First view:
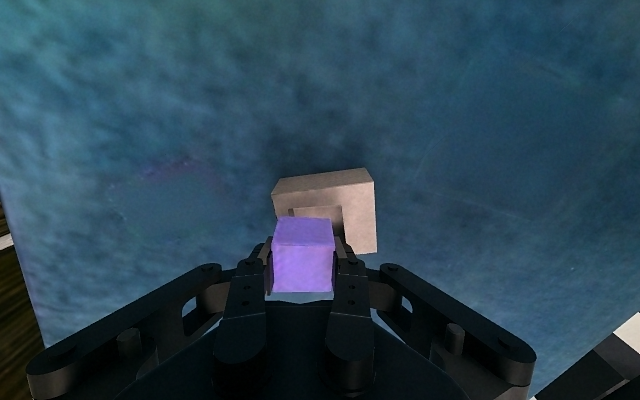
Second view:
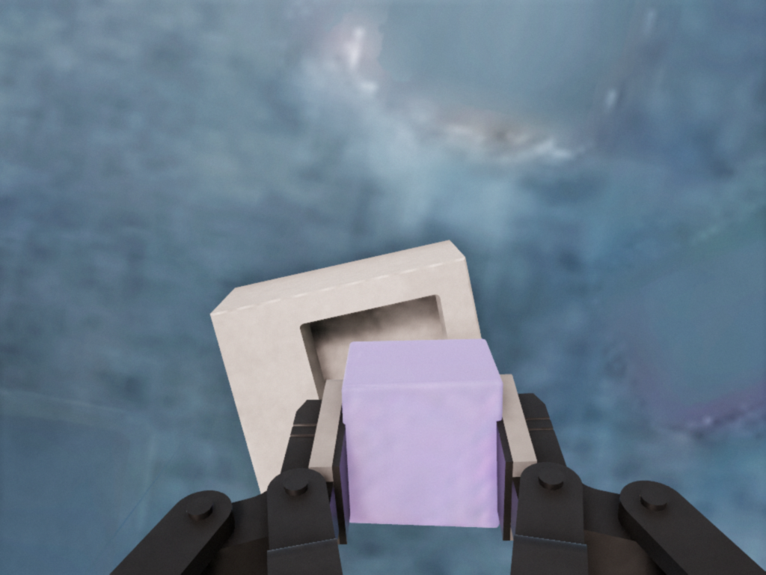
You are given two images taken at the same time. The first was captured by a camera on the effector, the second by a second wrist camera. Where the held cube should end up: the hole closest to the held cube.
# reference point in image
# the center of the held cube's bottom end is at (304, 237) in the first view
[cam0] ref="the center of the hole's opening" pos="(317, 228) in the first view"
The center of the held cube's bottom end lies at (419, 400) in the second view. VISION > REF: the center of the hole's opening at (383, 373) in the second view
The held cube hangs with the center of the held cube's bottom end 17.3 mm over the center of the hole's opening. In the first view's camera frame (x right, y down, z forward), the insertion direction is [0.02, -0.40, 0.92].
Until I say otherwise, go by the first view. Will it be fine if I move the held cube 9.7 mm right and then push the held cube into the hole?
Not yet. Tilt the held cube's rear end 3.6° left, pivoting on its leading end. Turn it 10.4° counterclockwise, as seen from its rear end. Then make that move, and guide it straight in.

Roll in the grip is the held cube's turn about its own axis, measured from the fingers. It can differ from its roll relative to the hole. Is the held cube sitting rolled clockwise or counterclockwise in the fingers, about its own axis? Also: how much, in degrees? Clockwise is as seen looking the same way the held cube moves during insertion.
clockwise, 0.4°
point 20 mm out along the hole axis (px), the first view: (316, 242)
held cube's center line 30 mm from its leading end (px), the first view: (303, 264)
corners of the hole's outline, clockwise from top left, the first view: (286, 209), (341, 202), (346, 247), (296, 252)
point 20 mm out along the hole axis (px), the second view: (385, 397)
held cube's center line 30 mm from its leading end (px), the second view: (420, 446)
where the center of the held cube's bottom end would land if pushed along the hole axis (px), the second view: (414, 380)
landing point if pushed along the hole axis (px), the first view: (306, 225)
